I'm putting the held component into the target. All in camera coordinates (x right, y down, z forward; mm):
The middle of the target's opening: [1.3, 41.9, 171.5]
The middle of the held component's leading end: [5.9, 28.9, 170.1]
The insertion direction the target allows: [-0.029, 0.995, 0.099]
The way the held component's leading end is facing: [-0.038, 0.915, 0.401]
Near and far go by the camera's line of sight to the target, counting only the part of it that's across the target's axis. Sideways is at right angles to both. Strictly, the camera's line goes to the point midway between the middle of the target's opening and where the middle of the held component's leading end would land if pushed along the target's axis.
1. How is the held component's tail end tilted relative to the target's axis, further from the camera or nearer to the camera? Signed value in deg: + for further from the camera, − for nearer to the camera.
-18

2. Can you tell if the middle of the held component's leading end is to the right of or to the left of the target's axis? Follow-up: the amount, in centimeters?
right, 0.4 cm

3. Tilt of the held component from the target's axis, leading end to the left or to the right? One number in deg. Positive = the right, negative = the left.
-1
